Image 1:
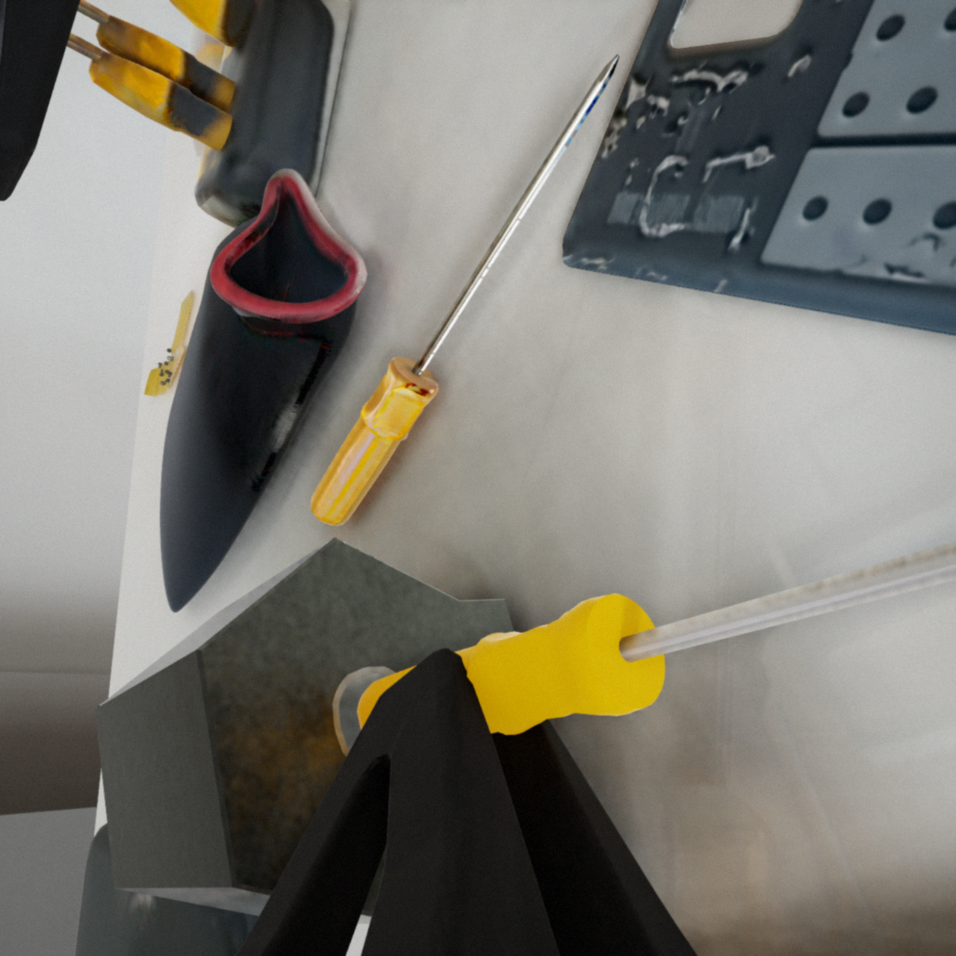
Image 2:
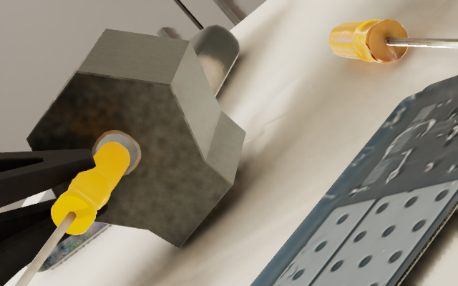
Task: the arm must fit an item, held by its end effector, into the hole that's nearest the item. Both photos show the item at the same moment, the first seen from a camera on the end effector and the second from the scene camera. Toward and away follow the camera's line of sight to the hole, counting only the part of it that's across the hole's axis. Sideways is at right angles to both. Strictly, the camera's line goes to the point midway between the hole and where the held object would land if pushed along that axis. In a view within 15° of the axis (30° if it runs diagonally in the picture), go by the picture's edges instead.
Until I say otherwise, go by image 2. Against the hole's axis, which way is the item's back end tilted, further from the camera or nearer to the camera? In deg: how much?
0°
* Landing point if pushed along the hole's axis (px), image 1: (376, 717)
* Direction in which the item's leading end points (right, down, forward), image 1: [-0.60, 0.38, 0.70]
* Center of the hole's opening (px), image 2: (116, 153)
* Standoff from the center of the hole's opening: 2 mm

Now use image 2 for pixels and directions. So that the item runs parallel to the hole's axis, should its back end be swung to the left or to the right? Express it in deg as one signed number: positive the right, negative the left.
4

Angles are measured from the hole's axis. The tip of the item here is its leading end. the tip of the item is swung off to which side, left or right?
right

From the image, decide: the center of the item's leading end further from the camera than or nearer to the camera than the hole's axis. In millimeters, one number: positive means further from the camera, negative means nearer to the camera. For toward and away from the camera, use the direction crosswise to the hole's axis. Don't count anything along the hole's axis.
0
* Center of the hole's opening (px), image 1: (376, 716)
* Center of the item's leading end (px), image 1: (383, 715)
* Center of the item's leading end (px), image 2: (115, 155)
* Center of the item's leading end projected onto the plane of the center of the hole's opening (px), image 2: (116, 153)
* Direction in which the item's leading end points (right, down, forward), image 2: [0.16, -0.33, 0.93]
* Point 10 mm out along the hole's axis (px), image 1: (413, 705)
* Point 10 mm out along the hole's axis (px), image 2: (110, 164)
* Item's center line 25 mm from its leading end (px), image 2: (95, 183)
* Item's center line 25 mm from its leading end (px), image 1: (478, 689)

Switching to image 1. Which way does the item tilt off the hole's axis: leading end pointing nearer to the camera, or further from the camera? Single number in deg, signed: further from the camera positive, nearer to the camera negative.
4

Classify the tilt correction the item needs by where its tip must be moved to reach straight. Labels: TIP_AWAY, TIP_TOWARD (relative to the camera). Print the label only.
TIP_TOWARD
